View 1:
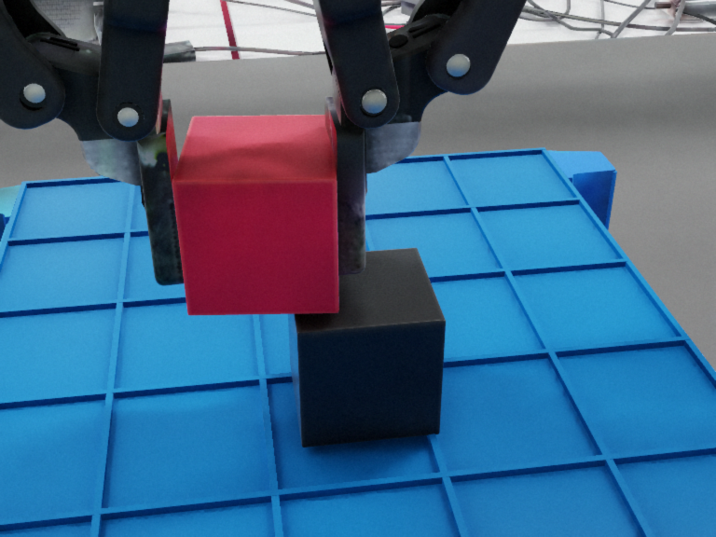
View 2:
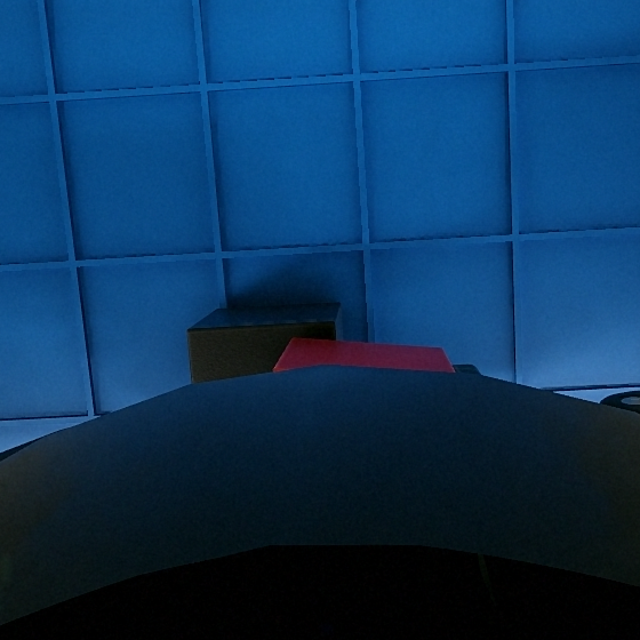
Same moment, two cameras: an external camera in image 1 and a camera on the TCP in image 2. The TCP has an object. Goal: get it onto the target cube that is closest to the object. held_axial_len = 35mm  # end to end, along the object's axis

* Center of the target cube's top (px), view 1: (361,286)
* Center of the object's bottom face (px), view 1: (267,274)
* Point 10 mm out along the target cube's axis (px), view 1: (361,251)
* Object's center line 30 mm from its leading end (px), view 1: (260,164)
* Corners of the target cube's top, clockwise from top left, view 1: (284,256), (417,246), (447,320), (296,333)
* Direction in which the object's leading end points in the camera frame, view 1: [0.00, 0.85, 0.53]
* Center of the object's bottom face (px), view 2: (362,415)
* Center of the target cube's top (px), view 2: (265,398)
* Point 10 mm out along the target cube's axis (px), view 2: (259,409)
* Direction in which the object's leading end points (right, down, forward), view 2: [0.02, -0.15, 0.99]
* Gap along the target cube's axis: 2.6 mm
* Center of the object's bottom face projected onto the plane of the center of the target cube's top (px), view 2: (362,412)
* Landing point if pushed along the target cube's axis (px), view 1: (268,283)
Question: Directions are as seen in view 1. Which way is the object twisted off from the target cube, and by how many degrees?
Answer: Clockwise, 7.0°
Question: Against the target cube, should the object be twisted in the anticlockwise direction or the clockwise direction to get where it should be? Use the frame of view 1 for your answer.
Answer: anticlockwise
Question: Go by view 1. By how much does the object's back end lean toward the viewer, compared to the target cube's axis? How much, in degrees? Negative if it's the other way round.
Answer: 0.8
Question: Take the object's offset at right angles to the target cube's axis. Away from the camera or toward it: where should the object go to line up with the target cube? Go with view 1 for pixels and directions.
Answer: Toward it
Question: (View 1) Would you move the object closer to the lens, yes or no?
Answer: Yes
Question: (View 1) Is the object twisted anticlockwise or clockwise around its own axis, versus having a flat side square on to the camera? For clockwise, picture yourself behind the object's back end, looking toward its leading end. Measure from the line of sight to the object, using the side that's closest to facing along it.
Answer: Clockwise
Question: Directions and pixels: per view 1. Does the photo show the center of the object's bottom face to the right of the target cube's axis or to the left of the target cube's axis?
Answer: Left
